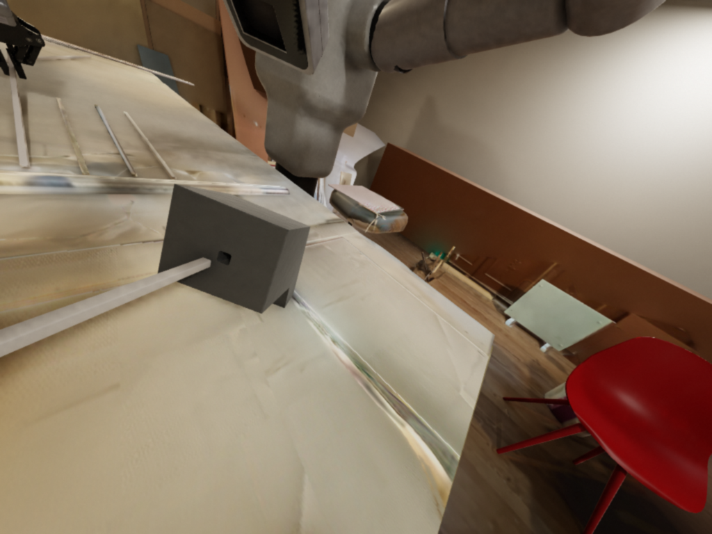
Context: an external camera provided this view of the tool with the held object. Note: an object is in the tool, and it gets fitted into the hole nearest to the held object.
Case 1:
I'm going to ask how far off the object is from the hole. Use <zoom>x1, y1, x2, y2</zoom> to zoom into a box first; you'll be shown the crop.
<zoom>160, 220, 260, 320</zoom>
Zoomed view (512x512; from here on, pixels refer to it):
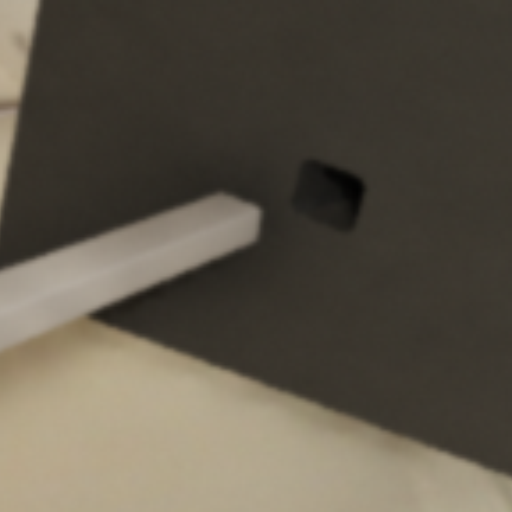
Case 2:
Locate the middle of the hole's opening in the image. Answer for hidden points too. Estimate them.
[328, 195]
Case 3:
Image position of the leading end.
[235, 218]
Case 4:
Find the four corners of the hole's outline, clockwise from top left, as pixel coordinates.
[303, 155], [367, 180], [352, 235], [289, 211]
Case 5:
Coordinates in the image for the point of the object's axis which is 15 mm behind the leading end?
[127, 260]
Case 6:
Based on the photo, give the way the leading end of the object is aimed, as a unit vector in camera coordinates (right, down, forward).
[0.05, -0.31, 0.95]
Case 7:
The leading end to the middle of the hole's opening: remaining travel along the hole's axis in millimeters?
3 mm
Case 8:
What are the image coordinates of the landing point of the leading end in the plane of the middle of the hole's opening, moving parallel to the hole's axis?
[254, 212]
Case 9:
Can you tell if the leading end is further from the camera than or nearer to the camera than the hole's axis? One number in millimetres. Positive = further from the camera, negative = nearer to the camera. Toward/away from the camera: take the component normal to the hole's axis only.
9
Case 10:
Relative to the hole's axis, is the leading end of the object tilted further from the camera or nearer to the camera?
nearer
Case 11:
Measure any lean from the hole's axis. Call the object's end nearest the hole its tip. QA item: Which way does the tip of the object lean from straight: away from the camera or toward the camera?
The tip leans 2.6° toward the camera.
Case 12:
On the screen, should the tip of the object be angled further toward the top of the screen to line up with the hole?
No
